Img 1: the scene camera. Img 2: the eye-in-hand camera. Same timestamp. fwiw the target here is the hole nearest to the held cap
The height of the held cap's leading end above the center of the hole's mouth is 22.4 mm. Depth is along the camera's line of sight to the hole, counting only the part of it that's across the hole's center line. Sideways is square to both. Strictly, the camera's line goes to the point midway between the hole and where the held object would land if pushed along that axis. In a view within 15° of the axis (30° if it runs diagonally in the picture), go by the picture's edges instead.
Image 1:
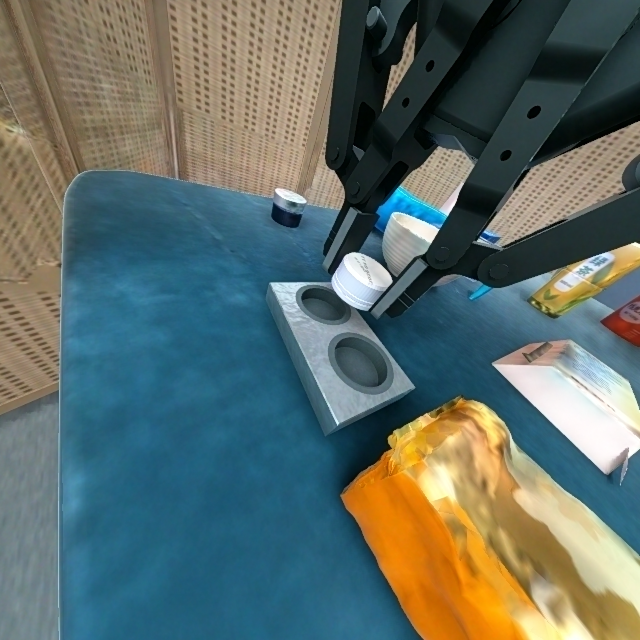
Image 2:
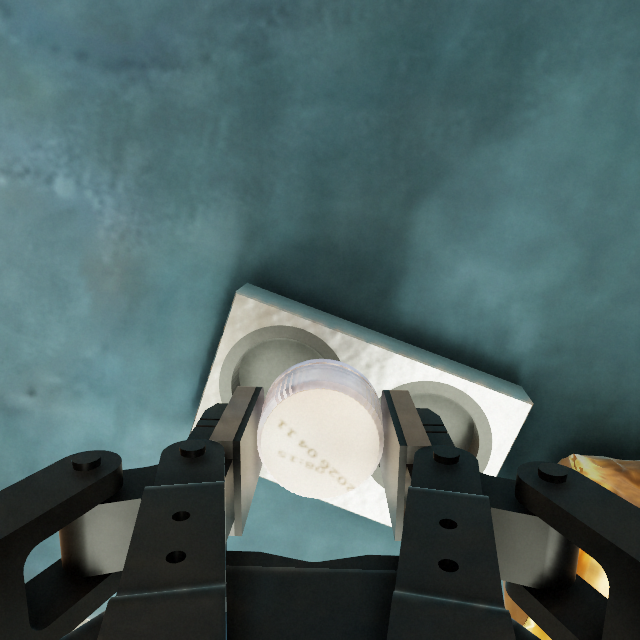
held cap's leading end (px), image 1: [355, 291]
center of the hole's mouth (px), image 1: [324, 303]
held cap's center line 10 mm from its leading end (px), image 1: [363, 278]
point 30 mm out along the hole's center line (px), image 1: [341, 267]
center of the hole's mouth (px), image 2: [282, 388]
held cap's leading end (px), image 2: [322, 415]
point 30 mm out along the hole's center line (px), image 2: [263, 428]
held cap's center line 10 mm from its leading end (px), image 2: [321, 430]
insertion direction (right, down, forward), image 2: [0.11, -0.23, 0.97]
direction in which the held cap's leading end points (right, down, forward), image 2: [0.02, -0.22, 0.98]
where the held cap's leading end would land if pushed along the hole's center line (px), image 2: [329, 387]
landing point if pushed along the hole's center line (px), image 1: [340, 316]
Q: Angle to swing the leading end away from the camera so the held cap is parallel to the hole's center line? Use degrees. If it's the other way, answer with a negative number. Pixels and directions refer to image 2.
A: -2
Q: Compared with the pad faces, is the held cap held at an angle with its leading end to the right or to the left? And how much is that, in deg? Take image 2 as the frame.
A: 0°
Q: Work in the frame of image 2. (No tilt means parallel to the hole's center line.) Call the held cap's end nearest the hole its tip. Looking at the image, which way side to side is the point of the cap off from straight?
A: Left
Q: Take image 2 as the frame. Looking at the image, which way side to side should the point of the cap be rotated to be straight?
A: Right
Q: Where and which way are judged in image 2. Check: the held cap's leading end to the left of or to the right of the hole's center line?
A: right
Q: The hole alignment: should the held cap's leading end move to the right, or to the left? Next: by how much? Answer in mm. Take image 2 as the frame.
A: 13.7 mm left
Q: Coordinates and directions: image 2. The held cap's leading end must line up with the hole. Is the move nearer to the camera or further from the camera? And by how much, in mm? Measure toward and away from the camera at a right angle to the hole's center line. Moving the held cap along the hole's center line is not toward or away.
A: 6.2 mm further
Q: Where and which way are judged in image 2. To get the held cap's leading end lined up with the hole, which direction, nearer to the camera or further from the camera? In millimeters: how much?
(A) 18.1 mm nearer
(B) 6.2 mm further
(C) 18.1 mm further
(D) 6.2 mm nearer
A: B
